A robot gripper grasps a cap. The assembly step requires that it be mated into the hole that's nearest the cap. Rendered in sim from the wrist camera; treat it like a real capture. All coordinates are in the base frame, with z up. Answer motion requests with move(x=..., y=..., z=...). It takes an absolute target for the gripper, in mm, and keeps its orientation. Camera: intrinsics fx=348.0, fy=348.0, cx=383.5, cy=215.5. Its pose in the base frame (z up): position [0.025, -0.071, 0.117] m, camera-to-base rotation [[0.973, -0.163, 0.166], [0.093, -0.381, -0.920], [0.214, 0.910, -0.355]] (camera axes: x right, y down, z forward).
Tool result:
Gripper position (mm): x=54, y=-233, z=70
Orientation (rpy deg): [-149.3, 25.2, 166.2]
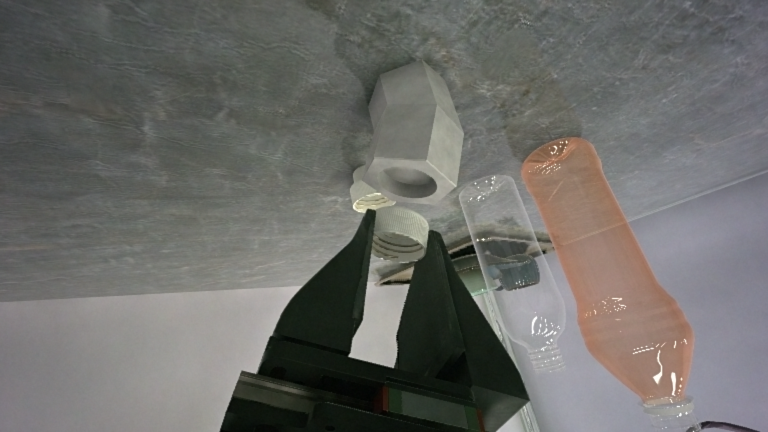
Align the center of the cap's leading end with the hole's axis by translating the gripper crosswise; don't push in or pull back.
move(x=54, y=-233, z=70)
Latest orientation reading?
[-149.3, 25.2, 166.2]
